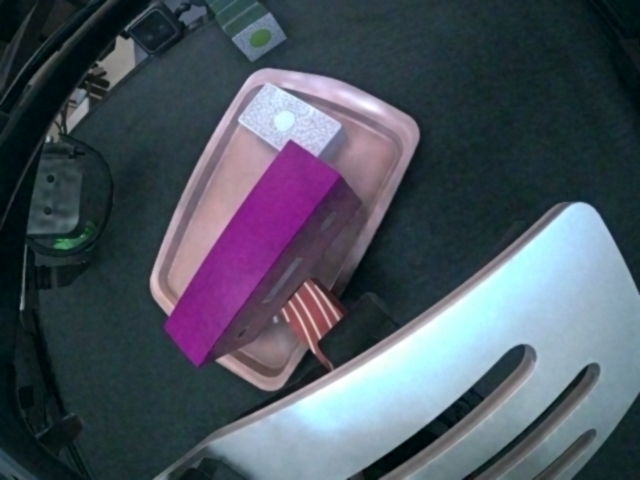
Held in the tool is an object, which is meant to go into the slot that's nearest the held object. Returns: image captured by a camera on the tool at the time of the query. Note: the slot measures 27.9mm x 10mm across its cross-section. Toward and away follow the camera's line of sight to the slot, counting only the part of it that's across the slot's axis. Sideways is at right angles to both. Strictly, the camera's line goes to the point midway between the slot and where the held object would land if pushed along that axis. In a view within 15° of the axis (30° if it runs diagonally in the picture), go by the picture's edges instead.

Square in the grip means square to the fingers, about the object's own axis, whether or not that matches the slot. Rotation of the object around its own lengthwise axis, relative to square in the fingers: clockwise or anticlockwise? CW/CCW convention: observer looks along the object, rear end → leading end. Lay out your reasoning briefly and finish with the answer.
Across its leading end, its midline runs from [283, 310] to [312, 277]
Square in the fingers, that would run from [281, 310] to [314, 277]
So it's rolled about 6° anticlockwise
Final answer: anticlockwise
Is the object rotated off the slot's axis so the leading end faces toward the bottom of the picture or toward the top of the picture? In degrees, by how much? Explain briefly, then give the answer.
Leading end at [297, 294]
20 mm back along its center line: [321, 321]
If it were straight, that would be at [324, 318]
The difference has a component of 4.6 px toward the bottom of the picture
At about 1.87 px/mm, that's 4.6 / 1.87 = 2.5 mm
Its rear end leans asin(2.5 / 20) = 7° that way, so its leading end points toward the top of the picture
Final answer: 7 degrees up
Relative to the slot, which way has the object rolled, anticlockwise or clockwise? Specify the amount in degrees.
5 degrees anticlockwise
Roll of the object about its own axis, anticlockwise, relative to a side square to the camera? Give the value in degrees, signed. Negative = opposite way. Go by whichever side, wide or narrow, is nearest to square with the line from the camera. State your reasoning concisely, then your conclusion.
Across its leading end, its midline runs from [283, 310] to [312, 277]
Square to the camera, that would run from [278, 310] to [316, 278]
So it's rolled about 26° anticlockwise
Final answer: 26
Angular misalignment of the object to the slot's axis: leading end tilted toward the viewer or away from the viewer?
away
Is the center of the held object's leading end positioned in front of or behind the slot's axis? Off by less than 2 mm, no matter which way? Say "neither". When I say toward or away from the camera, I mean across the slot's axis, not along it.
neither
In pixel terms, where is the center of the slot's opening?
[282, 280]
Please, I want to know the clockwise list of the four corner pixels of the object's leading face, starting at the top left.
[308, 277], [316, 276], [287, 309], [278, 311]
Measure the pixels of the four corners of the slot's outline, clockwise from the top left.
[294, 261], [300, 261], [272, 298], [264, 300]
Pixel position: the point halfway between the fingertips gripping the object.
[345, 346]
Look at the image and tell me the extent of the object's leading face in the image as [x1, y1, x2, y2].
[278, 276, 316, 311]
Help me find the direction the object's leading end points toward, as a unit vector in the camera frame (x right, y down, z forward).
[-0.64, -0.66, 0.38]
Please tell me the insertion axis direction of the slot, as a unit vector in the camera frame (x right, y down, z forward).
[-0.74, -0.62, 0.26]
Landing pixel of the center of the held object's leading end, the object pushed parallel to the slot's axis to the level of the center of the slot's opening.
[282, 280]
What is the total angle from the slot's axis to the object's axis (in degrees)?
10
